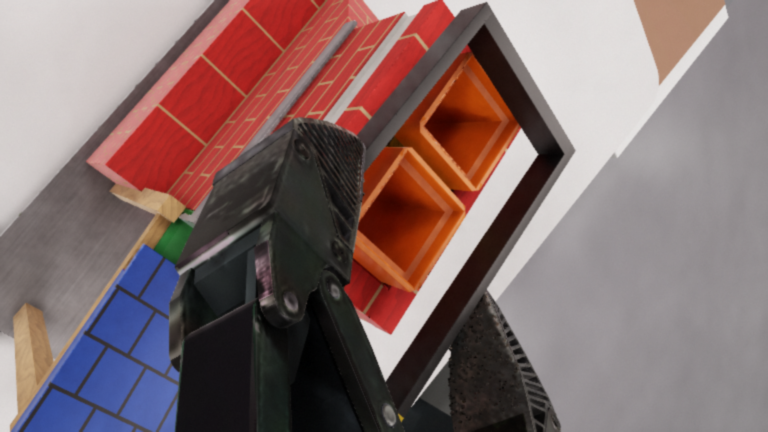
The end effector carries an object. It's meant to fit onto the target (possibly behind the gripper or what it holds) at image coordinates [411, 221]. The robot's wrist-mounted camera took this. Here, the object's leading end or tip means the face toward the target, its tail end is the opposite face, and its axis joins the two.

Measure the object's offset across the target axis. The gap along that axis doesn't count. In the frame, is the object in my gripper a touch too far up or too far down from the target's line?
down
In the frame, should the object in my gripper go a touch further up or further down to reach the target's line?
up
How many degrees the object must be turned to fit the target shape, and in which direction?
4° counterclockwise
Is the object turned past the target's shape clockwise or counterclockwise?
clockwise
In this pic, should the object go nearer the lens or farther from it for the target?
Farther
